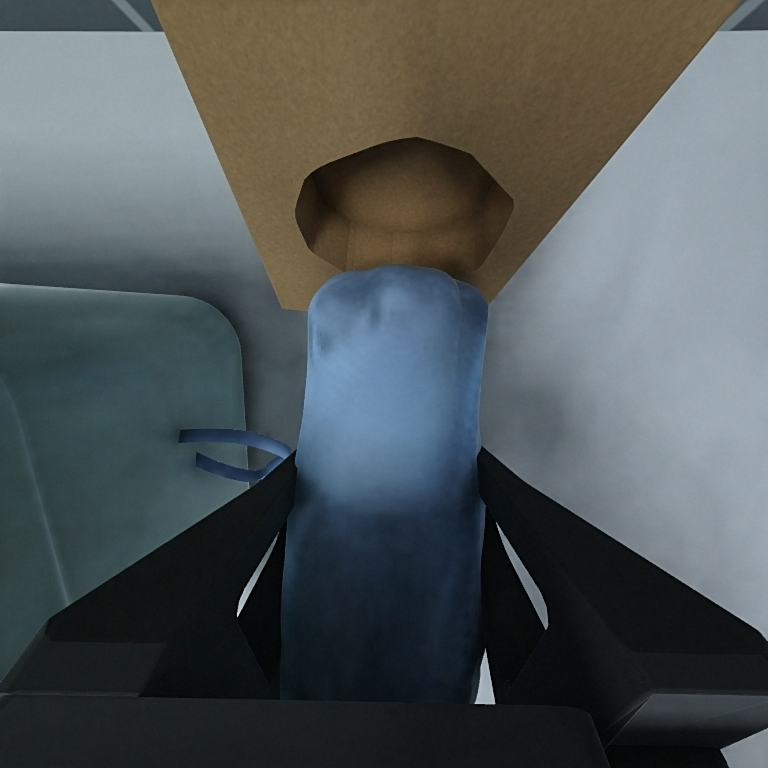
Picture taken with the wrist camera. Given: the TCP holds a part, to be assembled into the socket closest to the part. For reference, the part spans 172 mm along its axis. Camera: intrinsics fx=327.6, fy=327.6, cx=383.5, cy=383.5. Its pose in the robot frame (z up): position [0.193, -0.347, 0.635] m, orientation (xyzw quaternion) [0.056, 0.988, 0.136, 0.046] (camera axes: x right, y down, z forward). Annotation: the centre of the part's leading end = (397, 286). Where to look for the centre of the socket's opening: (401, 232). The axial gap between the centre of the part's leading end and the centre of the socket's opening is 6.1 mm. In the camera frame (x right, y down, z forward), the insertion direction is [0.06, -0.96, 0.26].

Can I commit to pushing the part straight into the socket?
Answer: Not yet. Tilt the part's tail end 10° toward the camera, pivoting on its leading end. Shift the part 17.2 mm toward the camera. Then slide it straight in.

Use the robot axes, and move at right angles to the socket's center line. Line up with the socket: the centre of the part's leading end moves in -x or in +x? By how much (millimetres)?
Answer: -x, 2.1 mm

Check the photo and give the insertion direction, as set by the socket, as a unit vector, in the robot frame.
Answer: [-0.12, -0.85, -0.52]

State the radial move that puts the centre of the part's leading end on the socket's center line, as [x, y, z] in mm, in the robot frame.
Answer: [-2.1, -8.7, 14.7]

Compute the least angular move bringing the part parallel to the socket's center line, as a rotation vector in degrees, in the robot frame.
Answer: [10, -1, 0]

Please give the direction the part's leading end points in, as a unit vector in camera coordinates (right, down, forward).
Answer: [0.04, -1.00, 0.08]

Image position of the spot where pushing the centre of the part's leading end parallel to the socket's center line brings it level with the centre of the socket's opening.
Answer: (398, 269)

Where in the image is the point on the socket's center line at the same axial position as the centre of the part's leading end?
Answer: (400, 251)

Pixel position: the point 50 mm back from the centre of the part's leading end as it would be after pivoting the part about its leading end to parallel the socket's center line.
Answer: (389, 442)
